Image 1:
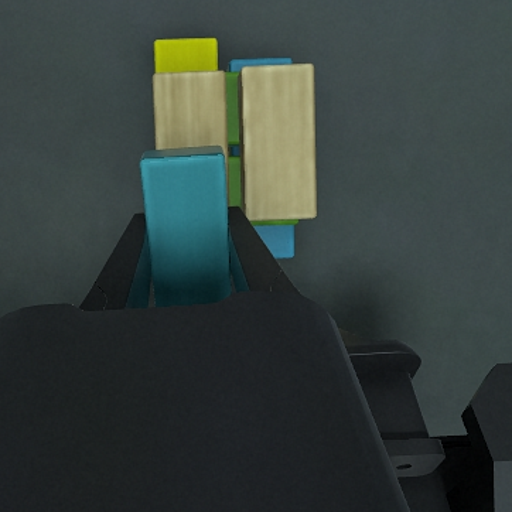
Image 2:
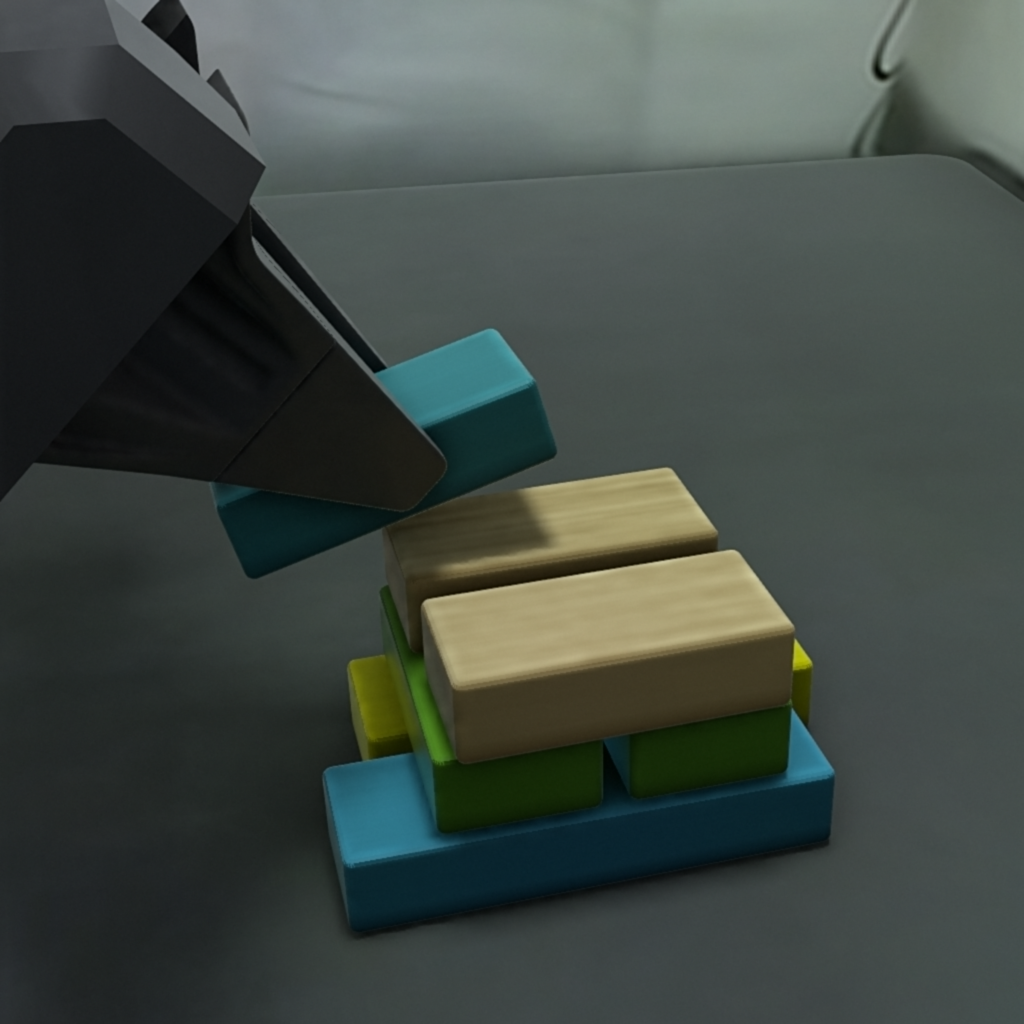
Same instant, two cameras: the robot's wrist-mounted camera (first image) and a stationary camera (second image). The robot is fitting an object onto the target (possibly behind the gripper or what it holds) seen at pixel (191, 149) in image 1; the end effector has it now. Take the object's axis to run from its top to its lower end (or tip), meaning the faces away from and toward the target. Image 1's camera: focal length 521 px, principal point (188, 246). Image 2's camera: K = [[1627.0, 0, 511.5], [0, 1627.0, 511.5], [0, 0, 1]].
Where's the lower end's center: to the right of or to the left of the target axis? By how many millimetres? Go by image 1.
1 mm left
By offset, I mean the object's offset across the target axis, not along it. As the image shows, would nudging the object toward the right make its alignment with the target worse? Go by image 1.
No
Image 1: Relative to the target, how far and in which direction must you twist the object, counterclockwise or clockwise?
Twist it 2° clockwise.
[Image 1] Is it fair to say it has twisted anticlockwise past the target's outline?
Yes
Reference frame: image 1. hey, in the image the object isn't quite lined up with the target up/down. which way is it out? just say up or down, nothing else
down
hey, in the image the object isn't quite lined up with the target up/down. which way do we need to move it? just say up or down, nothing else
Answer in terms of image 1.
up
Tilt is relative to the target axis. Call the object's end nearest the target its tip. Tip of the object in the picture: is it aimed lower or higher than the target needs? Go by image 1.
higher
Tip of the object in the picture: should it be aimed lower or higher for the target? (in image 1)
lower
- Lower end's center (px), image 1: (188, 226)
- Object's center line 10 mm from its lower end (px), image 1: (188, 236)
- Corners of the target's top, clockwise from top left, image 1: (151, 71), (226, 68), (231, 225), (158, 228)
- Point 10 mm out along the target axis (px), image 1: (192, 147)
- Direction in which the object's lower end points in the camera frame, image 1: [0.01, -0.36, 0.93]
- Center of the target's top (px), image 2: (546, 518)
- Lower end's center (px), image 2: (391, 488)
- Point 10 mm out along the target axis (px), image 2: (545, 468)
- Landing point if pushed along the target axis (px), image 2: (394, 535)
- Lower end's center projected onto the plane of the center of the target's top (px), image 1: (188, 224)
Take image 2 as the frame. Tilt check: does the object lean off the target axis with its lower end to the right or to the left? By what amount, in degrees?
14° right
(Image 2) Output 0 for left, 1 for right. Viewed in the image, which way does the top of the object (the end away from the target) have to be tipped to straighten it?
1
